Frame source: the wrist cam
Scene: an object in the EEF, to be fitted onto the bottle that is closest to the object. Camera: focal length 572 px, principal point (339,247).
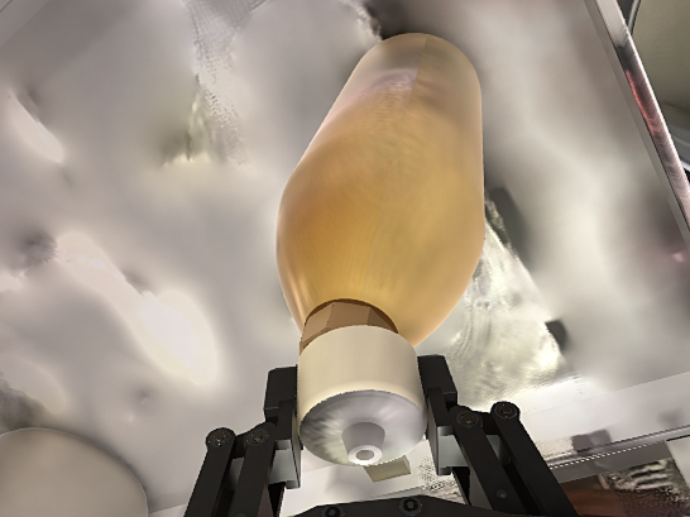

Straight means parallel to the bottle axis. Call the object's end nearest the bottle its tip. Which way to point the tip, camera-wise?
Away from the camera.

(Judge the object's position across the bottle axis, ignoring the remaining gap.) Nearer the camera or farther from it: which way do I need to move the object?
Farther from it.

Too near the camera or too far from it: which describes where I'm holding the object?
Too near the camera.
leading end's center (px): (357,365)
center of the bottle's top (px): (343,364)
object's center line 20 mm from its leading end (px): (361,420)
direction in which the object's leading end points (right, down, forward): [-0.04, -0.60, 0.80]
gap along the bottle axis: 6 mm
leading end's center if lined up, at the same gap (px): (340,377)
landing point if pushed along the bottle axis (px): (360,352)
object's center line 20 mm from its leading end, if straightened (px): (346,415)
